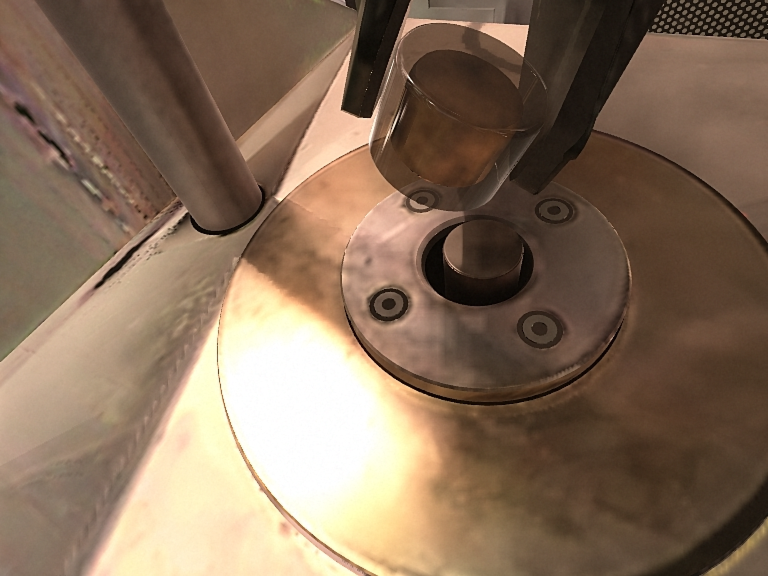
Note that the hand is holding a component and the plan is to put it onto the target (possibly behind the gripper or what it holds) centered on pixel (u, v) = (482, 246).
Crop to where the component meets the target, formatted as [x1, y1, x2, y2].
[260, 10, 610, 360]
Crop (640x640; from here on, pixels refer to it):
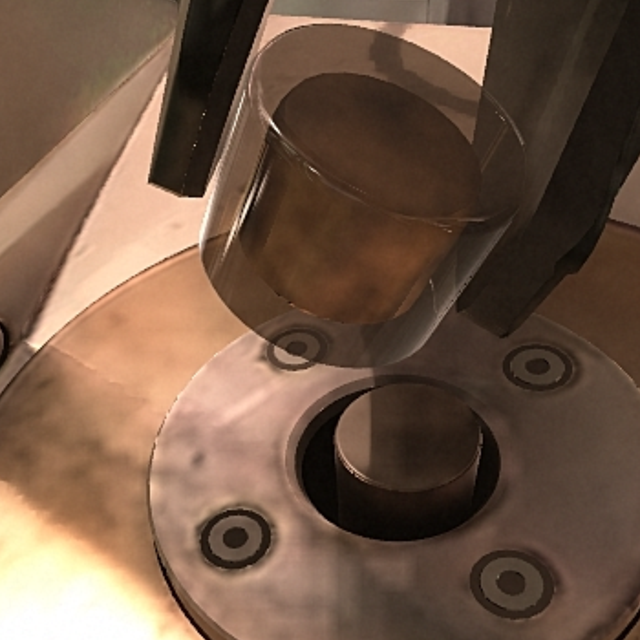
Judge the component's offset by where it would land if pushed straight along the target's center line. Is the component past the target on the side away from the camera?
No
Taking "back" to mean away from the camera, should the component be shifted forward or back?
back
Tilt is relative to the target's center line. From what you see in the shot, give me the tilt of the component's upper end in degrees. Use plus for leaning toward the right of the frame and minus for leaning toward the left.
25°
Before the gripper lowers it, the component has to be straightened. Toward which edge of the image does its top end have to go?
Left
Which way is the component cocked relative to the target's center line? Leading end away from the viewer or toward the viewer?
away
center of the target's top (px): (406, 432)
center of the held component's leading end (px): (320, 271)
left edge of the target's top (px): (333, 434)
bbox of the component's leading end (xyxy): [197, 182, 435, 372]
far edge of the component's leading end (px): (327, 191)
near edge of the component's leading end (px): (312, 366)
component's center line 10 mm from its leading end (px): (363, 185)
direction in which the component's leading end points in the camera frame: [-0.26, 0.47, 0.84]
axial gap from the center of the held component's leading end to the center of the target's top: 28 mm
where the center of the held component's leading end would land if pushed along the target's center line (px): (332, 454)
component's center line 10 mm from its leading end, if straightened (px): (314, 175)
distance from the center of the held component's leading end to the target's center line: 10 mm
